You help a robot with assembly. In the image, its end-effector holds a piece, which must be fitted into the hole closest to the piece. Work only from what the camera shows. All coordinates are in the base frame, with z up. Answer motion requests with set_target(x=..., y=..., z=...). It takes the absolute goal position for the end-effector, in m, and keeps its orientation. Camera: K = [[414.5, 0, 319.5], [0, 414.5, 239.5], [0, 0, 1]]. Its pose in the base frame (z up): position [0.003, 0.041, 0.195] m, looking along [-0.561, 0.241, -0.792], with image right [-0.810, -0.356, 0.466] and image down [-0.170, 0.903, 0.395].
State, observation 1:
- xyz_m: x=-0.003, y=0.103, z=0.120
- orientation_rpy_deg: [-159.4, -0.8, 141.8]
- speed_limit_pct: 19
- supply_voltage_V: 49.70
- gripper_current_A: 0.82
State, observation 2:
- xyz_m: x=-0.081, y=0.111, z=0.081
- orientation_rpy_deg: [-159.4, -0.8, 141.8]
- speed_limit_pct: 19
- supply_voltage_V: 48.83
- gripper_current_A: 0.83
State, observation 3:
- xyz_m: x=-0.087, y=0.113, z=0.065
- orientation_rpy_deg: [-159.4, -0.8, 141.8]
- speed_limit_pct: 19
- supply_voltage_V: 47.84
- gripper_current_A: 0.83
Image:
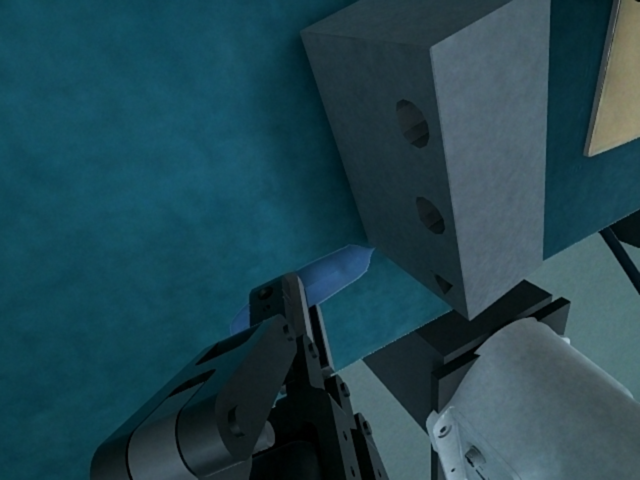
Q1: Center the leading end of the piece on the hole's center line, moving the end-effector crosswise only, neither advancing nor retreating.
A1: set_target(x=-0.086, y=0.112, z=0.069)
